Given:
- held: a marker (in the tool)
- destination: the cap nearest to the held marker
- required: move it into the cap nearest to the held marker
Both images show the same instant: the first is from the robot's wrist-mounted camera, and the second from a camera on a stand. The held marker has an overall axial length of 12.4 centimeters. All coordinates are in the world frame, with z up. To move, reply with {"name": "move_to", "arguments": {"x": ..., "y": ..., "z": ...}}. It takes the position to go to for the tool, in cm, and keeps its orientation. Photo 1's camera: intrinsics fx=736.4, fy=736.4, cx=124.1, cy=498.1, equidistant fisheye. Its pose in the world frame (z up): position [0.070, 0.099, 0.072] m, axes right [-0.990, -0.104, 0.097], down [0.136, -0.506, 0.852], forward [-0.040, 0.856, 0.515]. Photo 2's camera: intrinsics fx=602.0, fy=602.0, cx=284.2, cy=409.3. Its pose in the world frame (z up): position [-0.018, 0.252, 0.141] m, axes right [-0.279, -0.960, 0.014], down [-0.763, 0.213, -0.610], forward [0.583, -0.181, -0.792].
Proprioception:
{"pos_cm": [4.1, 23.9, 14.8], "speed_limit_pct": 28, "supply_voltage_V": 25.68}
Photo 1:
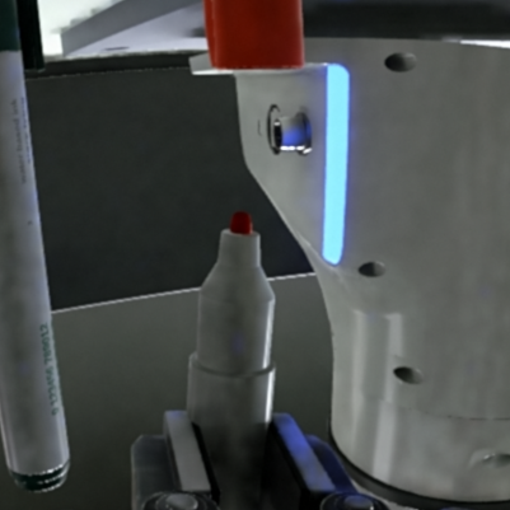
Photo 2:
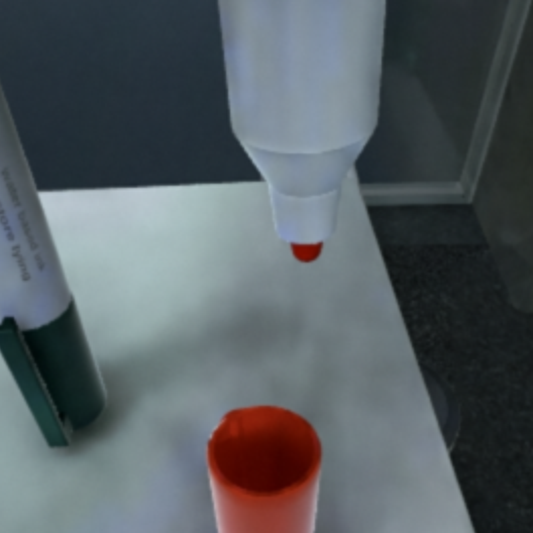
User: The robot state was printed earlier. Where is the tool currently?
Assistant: [4.1, 23.9, 14.8]
